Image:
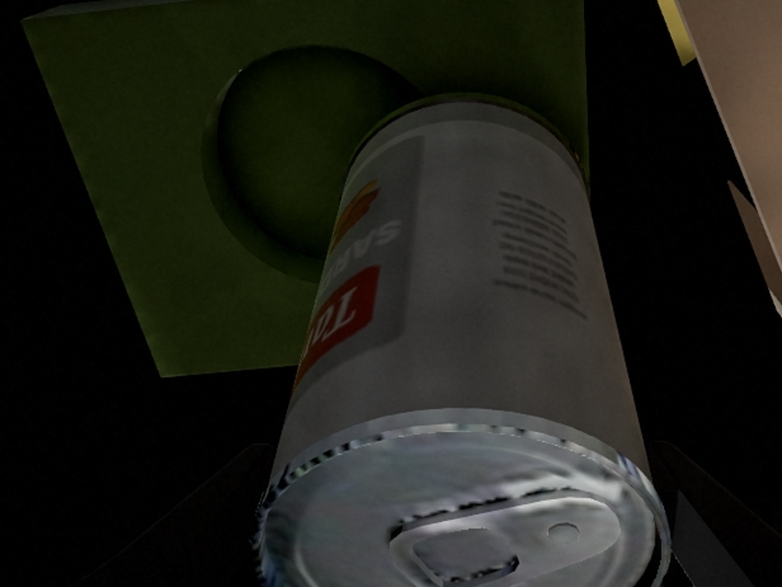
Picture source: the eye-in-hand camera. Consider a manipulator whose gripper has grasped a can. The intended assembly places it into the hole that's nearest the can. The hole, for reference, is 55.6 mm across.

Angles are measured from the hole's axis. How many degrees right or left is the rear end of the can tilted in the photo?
2.4° right.
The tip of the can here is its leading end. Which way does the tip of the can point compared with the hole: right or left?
Left
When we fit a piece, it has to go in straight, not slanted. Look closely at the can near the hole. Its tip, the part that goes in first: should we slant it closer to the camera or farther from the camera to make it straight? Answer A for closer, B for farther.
B
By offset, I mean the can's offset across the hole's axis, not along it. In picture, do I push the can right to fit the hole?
No
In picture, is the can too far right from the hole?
Yes
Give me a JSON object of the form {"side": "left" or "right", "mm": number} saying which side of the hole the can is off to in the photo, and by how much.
{"side": "right", "mm": 30.6}
